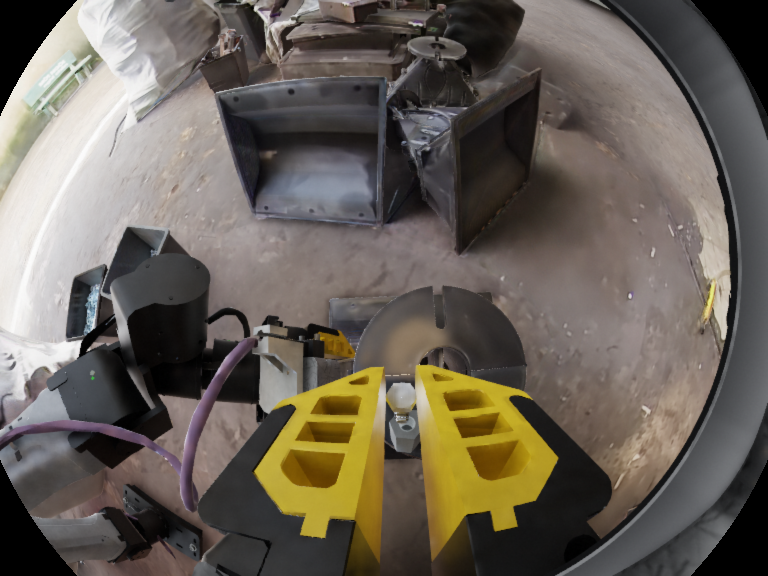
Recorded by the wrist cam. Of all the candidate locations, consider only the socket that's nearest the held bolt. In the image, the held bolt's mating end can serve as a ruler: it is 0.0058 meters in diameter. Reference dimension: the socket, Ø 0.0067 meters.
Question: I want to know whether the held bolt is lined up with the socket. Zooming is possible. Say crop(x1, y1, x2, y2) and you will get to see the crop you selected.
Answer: crop(340, 370, 440, 470)
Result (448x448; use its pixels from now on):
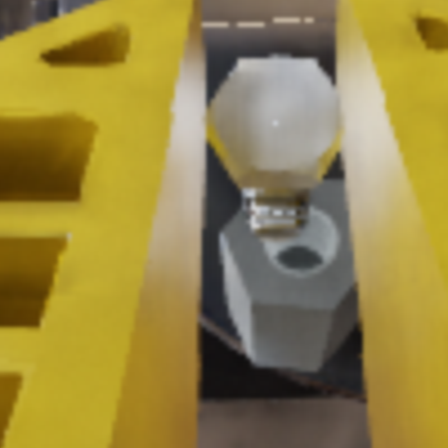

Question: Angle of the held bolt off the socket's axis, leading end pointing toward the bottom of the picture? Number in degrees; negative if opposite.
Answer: 3

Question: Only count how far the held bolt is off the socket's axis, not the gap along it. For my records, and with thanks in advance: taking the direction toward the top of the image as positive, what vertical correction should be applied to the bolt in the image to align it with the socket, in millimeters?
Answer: +2.2 mm

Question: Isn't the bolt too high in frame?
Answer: No

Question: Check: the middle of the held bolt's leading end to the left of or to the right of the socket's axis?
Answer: Left

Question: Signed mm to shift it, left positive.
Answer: -2.8 mm

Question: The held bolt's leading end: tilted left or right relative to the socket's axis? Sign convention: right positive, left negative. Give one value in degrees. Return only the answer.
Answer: 0

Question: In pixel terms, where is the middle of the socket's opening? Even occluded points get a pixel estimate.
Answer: (301, 241)

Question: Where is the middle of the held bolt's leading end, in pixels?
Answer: (276, 215)

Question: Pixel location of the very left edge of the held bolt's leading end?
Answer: (244, 216)

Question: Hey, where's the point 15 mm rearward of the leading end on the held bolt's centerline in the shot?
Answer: (277, 156)

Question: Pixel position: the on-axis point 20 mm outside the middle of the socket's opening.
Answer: (307, 184)

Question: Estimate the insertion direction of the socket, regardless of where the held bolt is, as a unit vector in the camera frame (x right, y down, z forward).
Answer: [0.04, 0.67, 0.74]

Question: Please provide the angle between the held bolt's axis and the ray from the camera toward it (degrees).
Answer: 19

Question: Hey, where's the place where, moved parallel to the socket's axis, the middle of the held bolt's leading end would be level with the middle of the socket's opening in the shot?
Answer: (274, 261)

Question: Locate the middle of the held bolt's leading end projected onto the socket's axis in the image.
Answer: (306, 192)

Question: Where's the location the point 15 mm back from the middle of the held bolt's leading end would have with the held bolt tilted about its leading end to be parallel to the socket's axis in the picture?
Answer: (278, 164)
